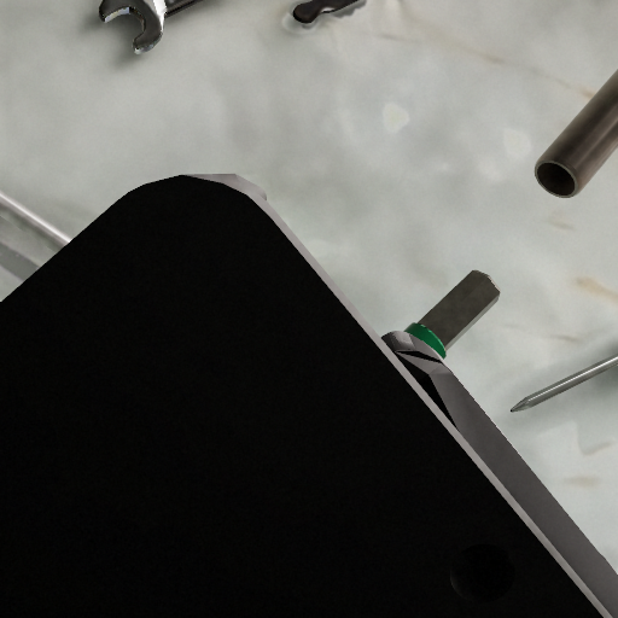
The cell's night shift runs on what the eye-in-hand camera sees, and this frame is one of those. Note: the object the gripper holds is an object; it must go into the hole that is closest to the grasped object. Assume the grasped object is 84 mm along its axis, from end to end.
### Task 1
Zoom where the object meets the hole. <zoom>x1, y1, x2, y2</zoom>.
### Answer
<zoom>308, 70, 618, 380</zoom>
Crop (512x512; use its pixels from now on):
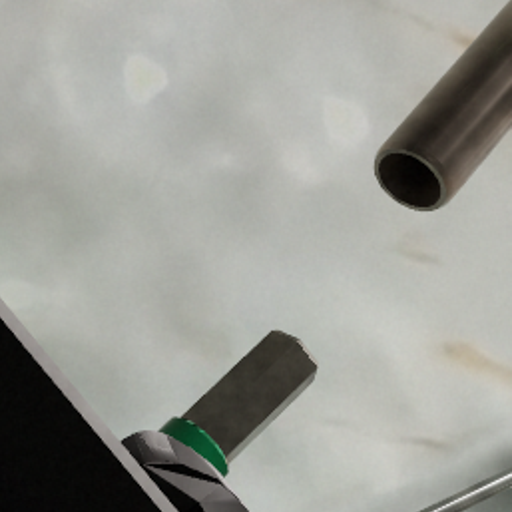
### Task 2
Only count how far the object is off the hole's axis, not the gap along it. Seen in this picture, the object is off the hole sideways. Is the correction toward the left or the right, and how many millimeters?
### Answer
Toward the left, 3.5 mm
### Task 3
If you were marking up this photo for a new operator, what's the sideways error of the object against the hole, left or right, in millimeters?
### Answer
Right, 3.5 mm
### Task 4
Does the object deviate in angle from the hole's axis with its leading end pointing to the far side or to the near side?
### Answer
Near side
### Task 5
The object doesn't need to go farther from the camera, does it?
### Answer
No, it doesn't.
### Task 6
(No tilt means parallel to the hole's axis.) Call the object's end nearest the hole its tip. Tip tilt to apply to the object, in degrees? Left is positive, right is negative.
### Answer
+5.3°
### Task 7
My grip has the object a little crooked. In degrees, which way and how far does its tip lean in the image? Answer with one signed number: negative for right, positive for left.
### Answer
-5.3°
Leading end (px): (296, 352)
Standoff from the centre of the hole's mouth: 31.1 mm
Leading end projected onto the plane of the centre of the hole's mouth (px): (424, 201)
